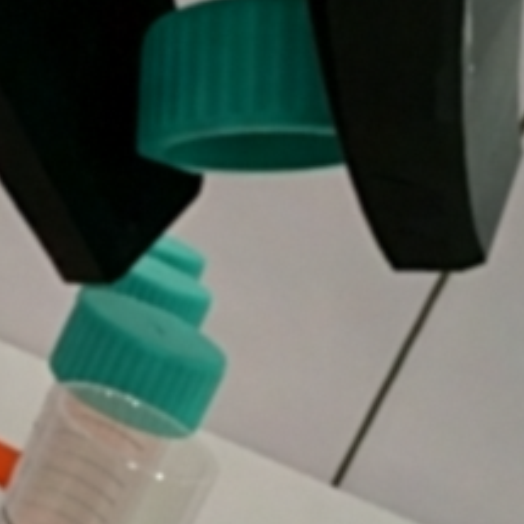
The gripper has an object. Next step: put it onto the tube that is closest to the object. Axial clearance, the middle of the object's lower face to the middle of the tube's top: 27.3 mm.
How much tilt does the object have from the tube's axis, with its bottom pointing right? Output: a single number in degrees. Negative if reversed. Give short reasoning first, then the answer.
Bottom at (264, 153)
10 mm back along its center line: (266, 39)
If it were straight, that would be at (318, 41)
The difference has a component of 48.3 px left
At about 12.16 px/mm, that's 48.3 / 12.16 = 4.0 mm
Its rear end leans asin(4.0 / 10) = 24° that way, so its bottom points right
Answer: 24

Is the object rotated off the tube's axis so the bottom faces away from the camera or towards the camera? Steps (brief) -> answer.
If it were straight, the object would be seen about 89° from end-on
It's seen about 102° from end-on
Its rear end leans 102 - 89 = 13° away from the camera, so its bottom points towards the camera
Answer: Towards
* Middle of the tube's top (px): (135, 428)
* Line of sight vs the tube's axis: 70°
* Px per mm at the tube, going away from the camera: 3.7
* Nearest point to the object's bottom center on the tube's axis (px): (265, 154)
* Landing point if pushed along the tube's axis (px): (134, 428)
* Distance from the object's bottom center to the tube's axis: 0.1 mm
